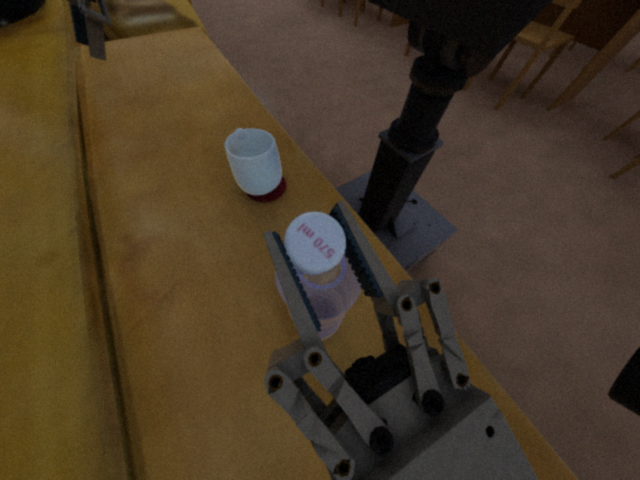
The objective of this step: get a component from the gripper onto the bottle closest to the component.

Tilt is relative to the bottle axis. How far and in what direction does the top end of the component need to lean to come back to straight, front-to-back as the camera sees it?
17.8° away from the camera

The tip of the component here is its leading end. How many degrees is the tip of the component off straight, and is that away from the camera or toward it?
17.8°, away from the camera

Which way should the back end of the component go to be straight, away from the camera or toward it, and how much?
Away from the camera, 17.8 degrees.

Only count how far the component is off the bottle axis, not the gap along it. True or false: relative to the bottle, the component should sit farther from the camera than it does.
False

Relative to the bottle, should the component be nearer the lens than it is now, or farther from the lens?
Nearer

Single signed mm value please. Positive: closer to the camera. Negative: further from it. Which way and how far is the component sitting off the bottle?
-2.5

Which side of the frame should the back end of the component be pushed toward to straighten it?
Left

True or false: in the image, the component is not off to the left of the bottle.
False

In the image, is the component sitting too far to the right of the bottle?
No
